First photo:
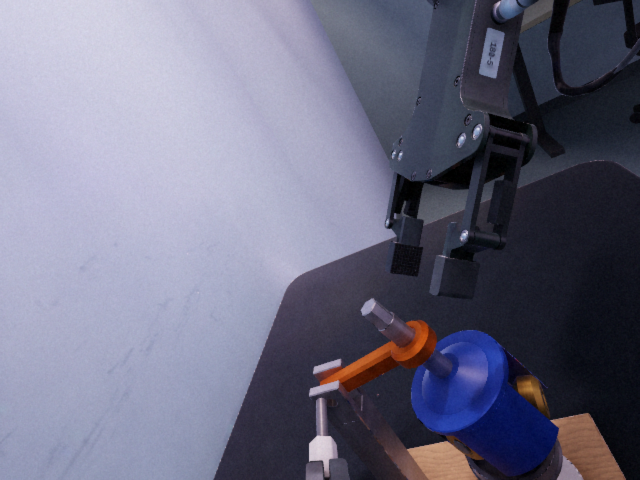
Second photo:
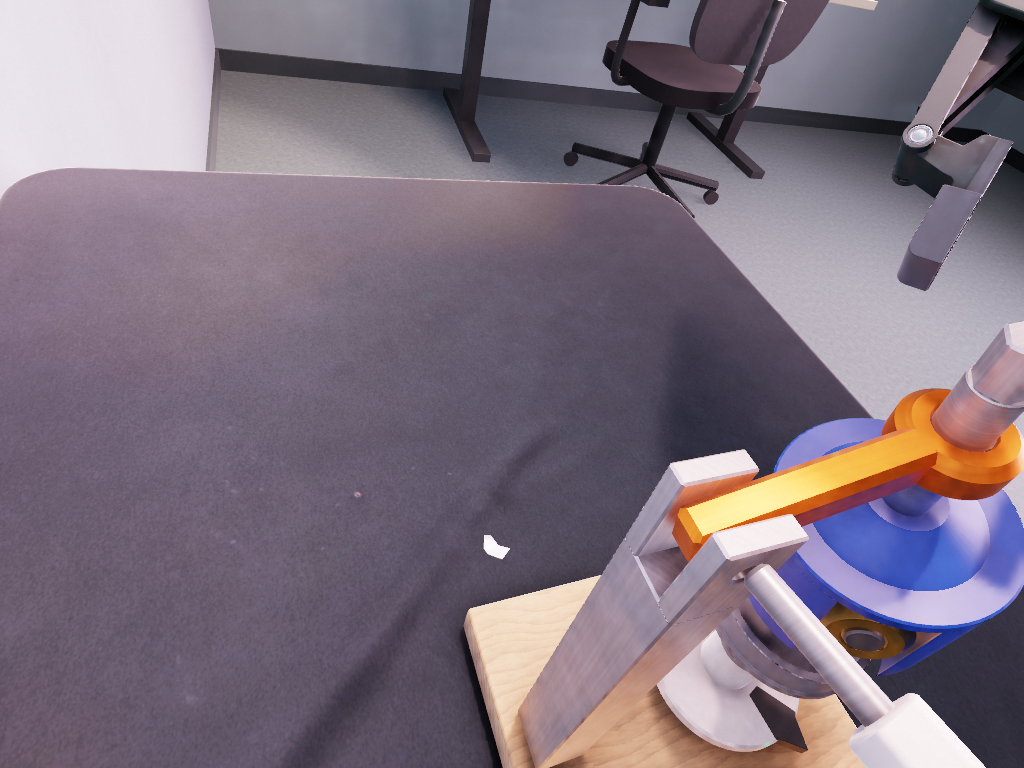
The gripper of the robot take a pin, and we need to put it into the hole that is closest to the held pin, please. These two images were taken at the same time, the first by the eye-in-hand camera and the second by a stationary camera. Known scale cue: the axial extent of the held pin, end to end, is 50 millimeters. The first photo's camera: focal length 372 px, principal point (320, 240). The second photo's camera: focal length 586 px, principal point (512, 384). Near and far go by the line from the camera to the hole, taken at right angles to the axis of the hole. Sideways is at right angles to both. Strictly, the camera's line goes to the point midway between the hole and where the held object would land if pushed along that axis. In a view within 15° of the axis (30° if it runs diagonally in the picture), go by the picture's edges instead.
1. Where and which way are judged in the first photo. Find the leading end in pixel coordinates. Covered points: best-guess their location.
(321, 400)

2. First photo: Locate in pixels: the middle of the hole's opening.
(331, 403)

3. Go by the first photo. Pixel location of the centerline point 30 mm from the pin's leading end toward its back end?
(322, 447)

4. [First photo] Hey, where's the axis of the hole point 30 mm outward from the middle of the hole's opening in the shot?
(325, 453)

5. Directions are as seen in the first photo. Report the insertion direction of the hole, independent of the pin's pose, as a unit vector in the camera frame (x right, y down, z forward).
[0.13, -0.50, 0.86]

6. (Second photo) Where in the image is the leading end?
(753, 570)

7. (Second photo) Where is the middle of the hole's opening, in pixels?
(746, 573)

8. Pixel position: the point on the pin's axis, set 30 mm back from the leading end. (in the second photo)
(890, 728)

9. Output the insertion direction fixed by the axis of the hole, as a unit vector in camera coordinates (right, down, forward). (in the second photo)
[-0.31, -0.71, 0.63]

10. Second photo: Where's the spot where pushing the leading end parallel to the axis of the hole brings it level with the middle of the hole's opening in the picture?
(747, 562)

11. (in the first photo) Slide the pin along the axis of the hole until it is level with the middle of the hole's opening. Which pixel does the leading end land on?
(321, 397)

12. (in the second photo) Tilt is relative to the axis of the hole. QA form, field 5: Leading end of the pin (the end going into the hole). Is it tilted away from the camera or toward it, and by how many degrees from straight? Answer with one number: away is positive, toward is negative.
-6°

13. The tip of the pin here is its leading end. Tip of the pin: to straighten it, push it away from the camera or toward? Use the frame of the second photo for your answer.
Away

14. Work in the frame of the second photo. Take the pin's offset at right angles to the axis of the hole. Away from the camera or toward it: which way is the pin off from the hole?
toward

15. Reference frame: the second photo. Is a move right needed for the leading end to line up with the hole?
no

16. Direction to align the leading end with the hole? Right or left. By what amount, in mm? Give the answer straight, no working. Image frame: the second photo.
left, 1.3 mm

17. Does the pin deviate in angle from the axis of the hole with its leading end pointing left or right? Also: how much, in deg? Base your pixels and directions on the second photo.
left, 10 degrees

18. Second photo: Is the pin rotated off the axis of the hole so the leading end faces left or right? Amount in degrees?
left, 10 degrees

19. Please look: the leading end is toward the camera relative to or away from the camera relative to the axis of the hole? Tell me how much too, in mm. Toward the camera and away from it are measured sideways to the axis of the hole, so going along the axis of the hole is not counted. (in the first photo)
toward, 3.1 mm

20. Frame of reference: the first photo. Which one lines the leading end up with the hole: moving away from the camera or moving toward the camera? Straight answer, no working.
away
